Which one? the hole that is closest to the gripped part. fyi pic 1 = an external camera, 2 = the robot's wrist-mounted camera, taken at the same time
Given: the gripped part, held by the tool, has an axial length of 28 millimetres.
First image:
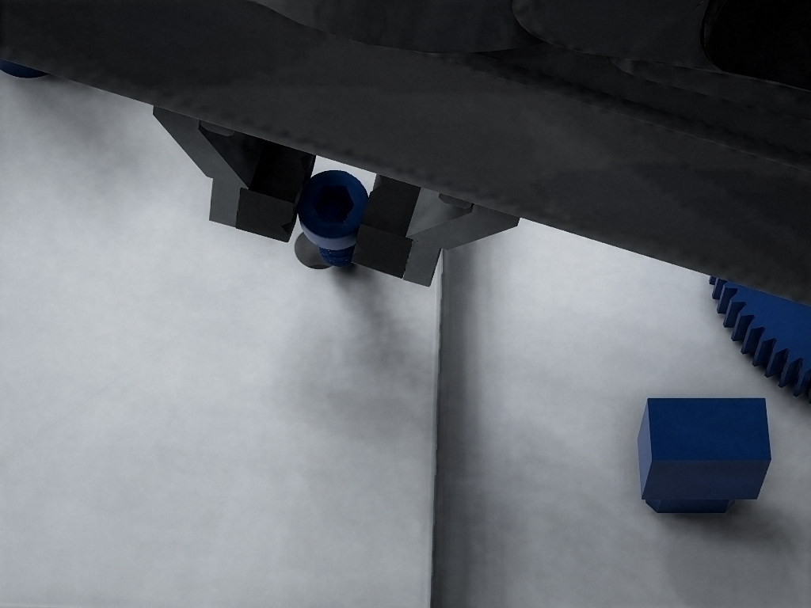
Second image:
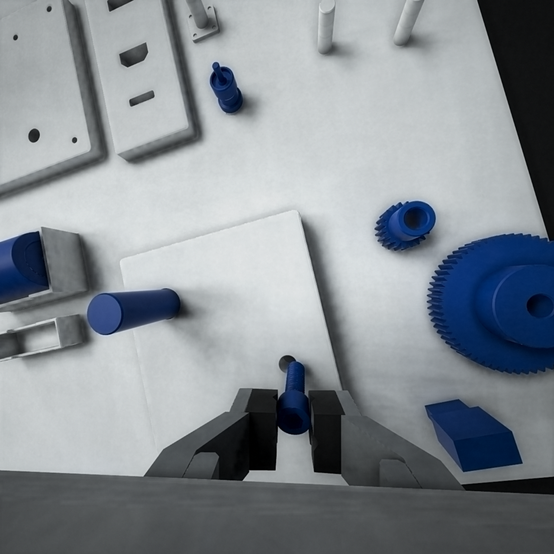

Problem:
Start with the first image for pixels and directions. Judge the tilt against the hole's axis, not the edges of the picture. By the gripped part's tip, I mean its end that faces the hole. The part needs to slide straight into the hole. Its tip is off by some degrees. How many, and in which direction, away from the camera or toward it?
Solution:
16 degrees, away from the camera.
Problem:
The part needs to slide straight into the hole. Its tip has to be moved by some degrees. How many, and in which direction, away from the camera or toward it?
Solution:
16 degrees, toward the camera.
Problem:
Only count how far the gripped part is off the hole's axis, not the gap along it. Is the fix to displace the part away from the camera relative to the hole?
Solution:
Yes
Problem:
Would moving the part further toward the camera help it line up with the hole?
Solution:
No
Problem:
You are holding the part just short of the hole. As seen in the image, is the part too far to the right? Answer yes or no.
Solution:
Yes
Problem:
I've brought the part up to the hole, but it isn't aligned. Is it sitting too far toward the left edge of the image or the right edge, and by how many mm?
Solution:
The right edge, 4.0 mm
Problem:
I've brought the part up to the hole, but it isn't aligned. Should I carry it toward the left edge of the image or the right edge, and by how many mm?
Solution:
The left edge, 4.0 mm
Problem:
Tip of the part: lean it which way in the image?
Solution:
Left
